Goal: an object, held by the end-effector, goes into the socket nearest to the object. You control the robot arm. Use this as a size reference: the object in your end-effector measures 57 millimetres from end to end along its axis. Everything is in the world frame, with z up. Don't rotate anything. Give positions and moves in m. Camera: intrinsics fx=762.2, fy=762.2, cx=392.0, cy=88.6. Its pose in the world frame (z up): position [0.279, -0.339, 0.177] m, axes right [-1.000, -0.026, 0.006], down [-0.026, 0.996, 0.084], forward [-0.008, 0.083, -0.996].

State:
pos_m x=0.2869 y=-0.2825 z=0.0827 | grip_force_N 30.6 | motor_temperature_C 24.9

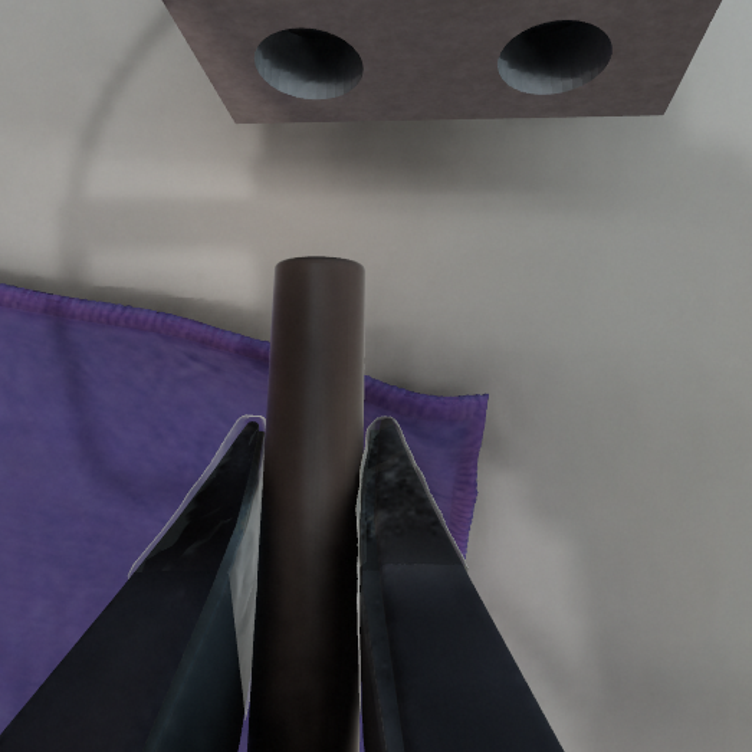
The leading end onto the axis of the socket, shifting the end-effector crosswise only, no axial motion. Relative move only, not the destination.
x=0.0027 y=-0.0044 z=0.0067
